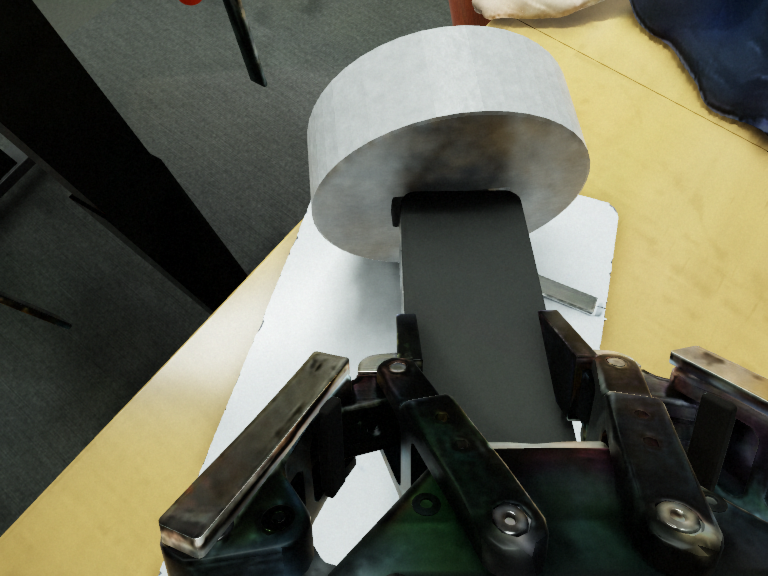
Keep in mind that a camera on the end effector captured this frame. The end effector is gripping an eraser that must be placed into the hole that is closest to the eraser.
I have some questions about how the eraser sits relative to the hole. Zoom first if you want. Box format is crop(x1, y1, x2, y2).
crop(260, 60, 650, 450)
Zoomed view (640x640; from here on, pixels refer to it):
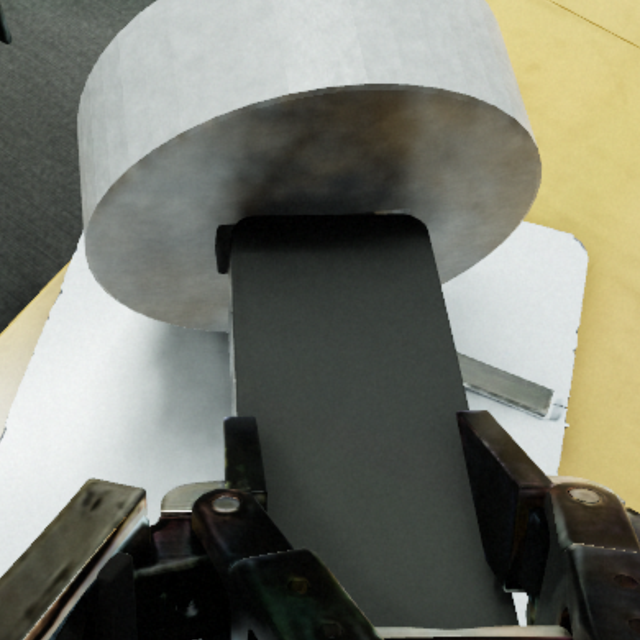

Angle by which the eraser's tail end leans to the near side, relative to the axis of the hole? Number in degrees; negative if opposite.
13

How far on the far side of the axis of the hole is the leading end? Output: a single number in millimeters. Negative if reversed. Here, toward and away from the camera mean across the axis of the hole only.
-5.6

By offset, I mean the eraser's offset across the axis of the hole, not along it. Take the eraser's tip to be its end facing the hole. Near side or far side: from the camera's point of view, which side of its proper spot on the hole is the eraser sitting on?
Near side

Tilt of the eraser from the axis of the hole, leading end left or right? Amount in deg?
3° right

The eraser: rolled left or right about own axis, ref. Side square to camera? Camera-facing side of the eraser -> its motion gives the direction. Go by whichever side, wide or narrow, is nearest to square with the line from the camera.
Right
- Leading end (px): [321, 245]
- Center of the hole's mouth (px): [307, 243]
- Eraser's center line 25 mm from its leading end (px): [330, 318]
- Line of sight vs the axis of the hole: 61°
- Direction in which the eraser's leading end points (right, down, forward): [-0.01, -0.85, 0.53]
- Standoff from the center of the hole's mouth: 4.7 mm
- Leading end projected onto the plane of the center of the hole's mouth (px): [318, 231]
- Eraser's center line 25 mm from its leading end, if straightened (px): [336, 327]
